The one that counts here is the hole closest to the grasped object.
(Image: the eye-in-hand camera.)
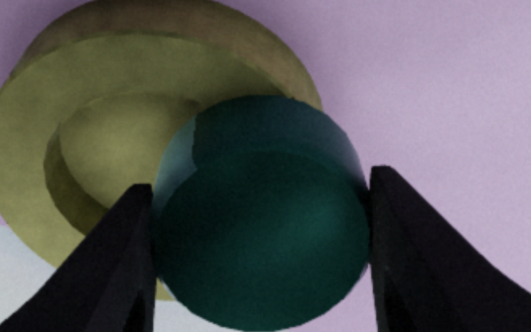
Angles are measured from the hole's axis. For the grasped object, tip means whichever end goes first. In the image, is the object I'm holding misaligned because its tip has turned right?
No
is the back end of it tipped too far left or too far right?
right
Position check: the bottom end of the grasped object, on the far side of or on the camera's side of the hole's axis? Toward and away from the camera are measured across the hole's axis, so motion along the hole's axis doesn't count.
camera's side
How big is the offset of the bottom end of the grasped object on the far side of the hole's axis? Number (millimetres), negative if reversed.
-6.0
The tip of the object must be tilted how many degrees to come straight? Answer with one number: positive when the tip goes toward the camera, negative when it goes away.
+10°
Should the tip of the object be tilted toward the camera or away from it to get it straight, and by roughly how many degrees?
Toward the camera, 10°
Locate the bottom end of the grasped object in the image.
(260, 188)
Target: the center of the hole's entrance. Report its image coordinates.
(153, 181)
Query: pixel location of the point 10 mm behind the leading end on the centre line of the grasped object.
(261, 224)
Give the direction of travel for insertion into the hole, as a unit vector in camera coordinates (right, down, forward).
[0.04, -0.46, 0.89]
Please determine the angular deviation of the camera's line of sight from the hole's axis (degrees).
43°
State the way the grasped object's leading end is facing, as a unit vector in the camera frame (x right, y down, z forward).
[-0.05, -0.31, 0.95]
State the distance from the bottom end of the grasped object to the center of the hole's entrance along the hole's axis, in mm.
4.0 mm
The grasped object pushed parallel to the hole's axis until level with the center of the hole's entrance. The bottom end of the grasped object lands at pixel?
(261, 172)
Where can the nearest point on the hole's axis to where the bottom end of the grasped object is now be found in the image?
(148, 197)
